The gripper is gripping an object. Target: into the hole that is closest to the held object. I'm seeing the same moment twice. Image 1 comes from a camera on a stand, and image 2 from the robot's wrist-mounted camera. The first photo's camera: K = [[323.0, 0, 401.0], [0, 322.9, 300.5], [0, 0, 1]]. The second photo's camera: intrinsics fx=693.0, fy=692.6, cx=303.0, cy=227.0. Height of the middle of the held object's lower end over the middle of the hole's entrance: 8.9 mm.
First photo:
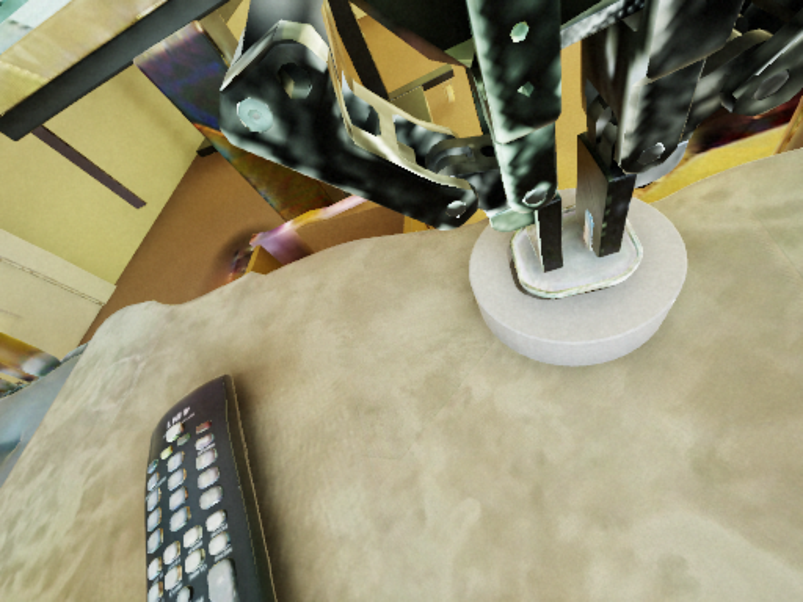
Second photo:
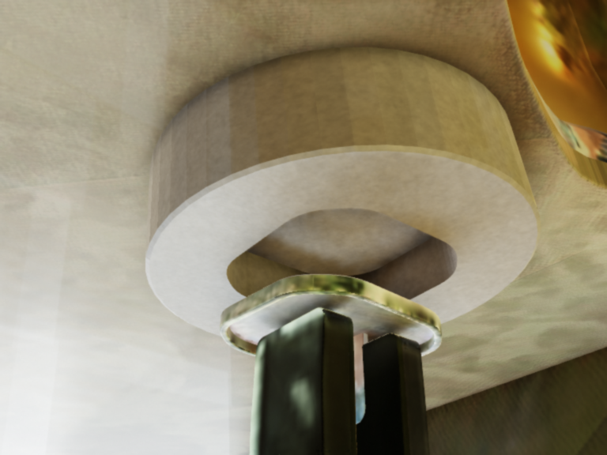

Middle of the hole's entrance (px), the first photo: [564, 255]
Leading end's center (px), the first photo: [570, 251]
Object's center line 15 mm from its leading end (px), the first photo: [570, 226]
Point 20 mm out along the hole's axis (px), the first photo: [565, 220]
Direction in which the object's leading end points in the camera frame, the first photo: [0.41, 0.42, 0.81]
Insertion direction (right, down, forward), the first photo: [0.37, 0.51, 0.78]
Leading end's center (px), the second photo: [331, 322]
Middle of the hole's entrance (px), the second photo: [343, 271]
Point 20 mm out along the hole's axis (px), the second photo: [355, 366]
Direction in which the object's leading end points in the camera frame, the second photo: [0.01, -0.85, 0.52]
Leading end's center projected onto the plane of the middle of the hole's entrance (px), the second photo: [327, 283]
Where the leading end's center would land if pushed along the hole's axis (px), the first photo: [569, 265]
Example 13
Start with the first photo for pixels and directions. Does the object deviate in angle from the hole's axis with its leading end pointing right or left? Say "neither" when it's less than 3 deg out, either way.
neither
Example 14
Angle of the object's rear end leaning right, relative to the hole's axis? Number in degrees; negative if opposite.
-2
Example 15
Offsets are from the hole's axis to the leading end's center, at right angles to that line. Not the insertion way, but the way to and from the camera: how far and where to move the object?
4.9 mm farther from the camera
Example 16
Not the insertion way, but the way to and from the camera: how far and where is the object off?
4.9 mm too close to the camera
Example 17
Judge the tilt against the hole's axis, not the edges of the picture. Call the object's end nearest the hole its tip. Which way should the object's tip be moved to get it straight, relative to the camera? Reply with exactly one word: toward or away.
toward
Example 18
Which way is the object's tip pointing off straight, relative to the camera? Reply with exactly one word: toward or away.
away
